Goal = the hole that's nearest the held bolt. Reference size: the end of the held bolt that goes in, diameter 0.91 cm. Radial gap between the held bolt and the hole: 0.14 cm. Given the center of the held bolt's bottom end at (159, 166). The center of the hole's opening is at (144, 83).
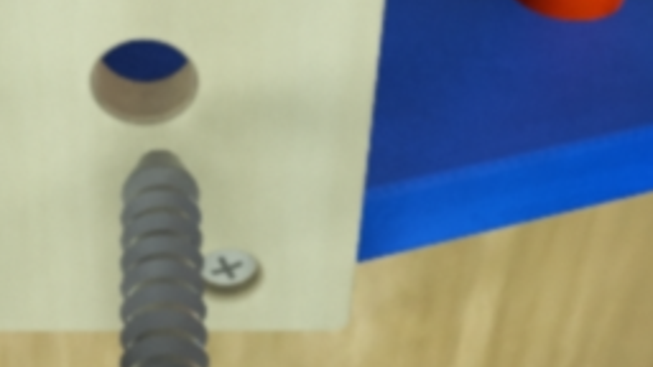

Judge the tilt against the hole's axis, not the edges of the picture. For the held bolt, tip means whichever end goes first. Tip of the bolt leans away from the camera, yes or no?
No
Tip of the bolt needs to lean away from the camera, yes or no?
Yes
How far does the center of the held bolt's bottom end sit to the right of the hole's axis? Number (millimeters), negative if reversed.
1.9
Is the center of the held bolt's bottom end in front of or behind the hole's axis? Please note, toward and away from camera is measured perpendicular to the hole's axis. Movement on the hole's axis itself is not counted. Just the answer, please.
Behind
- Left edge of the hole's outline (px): (93, 83)
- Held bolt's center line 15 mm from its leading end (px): (162, 263)
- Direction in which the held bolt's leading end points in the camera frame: [-0.02, -0.64, 0.77]
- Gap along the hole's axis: 10.2 mm
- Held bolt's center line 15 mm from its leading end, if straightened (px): (159, 256)
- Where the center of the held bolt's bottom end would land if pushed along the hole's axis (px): (159, 112)
